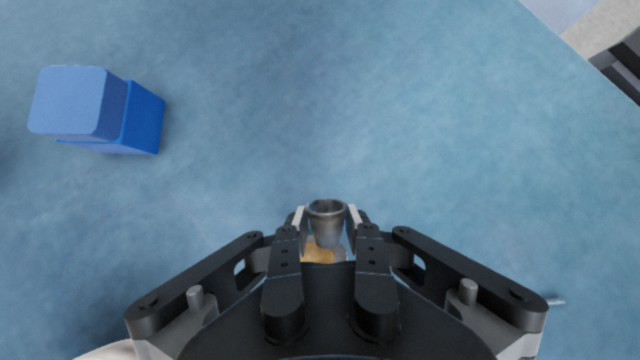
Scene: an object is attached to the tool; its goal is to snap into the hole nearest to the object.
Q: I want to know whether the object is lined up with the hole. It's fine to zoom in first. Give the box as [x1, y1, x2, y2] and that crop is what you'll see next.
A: [260, 180, 380, 300]
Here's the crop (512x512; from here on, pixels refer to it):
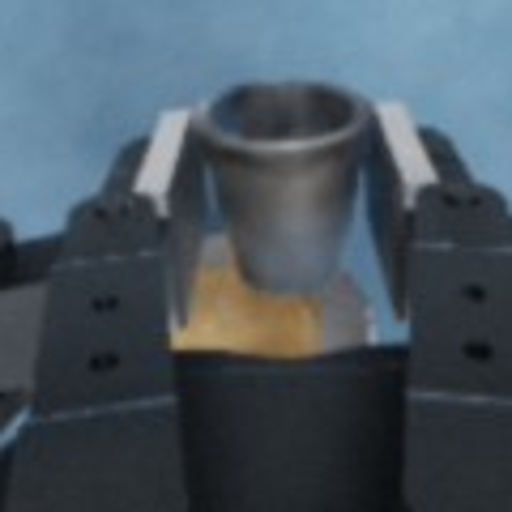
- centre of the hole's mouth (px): (229, 323)
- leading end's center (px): (289, 266)
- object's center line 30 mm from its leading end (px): (282, 116)
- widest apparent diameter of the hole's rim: 161 px
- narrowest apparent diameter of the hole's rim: 120 px
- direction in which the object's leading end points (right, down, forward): [0.05, 0.96, 0.27]
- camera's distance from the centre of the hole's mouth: 15.6 cm
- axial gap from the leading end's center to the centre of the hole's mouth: 2.5 mm
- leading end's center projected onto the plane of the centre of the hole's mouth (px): (289, 276)

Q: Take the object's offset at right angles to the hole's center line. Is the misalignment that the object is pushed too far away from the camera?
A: Yes

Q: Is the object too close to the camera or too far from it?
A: Too far

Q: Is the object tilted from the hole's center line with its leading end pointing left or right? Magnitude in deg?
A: left, 1.2°

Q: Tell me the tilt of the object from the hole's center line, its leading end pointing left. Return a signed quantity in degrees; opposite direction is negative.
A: 1.2

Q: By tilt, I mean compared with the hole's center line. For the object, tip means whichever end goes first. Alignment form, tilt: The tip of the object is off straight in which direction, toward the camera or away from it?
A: The tip is off straight by 7.6° toward the camera.

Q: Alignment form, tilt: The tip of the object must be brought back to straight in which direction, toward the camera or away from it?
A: The tip must be brought back 7.6° away from the camera.
